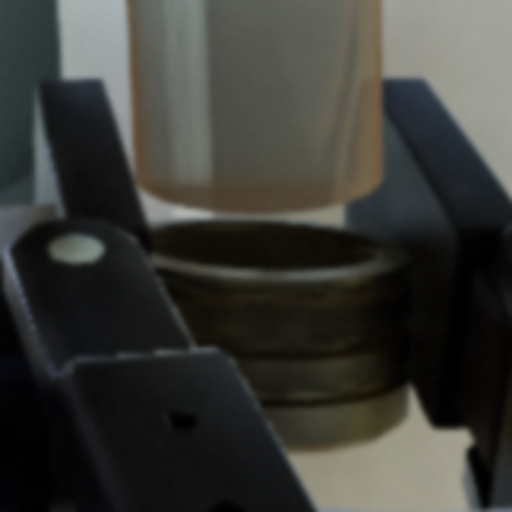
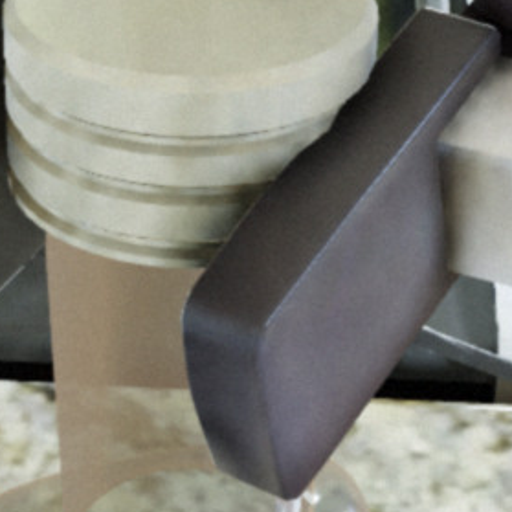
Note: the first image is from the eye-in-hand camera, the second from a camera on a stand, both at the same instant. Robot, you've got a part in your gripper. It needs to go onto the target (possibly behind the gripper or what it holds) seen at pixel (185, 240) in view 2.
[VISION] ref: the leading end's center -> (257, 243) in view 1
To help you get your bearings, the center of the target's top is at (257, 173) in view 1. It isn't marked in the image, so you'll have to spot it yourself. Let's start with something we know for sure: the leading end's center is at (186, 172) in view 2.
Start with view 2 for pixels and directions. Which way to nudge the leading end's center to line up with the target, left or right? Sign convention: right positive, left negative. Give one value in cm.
-0.02

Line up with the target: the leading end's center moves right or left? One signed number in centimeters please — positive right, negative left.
-0.02

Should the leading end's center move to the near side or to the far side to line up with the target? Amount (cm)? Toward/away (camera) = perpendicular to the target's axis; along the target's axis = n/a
0.07 cm to the near side

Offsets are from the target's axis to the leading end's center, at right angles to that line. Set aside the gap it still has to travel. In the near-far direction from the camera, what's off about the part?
It's too far from the camera.

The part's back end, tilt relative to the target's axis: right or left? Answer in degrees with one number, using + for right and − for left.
1

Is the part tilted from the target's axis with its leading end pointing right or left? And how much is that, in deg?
1° left

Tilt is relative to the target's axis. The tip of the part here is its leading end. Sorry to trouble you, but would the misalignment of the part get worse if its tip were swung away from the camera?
No

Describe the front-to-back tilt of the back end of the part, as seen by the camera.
Leaning away from the camera
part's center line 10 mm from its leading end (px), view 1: (255, 339)
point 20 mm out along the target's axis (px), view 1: (262, 355)
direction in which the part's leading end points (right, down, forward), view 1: [0.01, -1.00, -0.07]
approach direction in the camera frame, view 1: [-0.06, -0.98, -0.21]
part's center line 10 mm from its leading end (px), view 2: (188, 69)
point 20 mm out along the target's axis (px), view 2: (183, 59)
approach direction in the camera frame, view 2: [0.06, 0.79, 0.61]
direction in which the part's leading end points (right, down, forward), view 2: [0.02, 0.88, 0.48]
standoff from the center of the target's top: 0.73 cm
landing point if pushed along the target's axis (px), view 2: (186, 235)
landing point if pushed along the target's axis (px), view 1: (255, 175)
